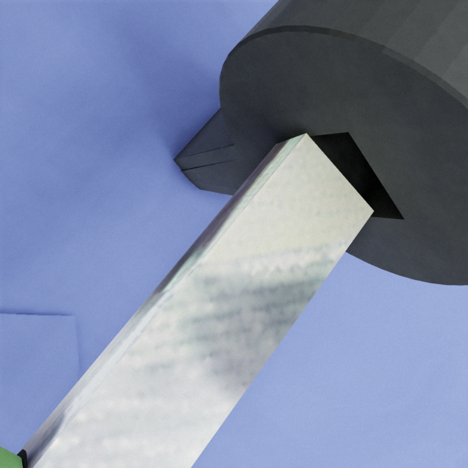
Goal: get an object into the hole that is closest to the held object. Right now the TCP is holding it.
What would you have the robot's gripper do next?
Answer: Turn the object 10° clockwise, as seen from its tail end. Shift the object 4.7 mm to the right and 5.5 mm nearer to the camera. Then guide it straight in.

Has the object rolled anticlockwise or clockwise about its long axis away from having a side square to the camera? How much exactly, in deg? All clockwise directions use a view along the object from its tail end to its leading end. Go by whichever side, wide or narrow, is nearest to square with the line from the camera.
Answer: Clockwise, 23°

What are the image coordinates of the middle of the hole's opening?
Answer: [352, 178]

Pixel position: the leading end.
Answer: [324, 176]

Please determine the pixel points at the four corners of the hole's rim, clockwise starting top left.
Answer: [299, 136], [348, 132], [405, 220], [355, 215]

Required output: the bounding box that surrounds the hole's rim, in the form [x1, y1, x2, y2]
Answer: [299, 132, 405, 220]

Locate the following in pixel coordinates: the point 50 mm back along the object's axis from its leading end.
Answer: [171, 372]

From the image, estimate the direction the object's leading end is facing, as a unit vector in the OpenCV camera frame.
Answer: [0.61, -0.74, 0.28]

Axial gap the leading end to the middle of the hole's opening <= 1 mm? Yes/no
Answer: Yes

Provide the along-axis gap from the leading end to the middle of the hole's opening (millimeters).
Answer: 0.4 mm

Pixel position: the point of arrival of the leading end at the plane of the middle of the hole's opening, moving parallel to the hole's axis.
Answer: [325, 175]
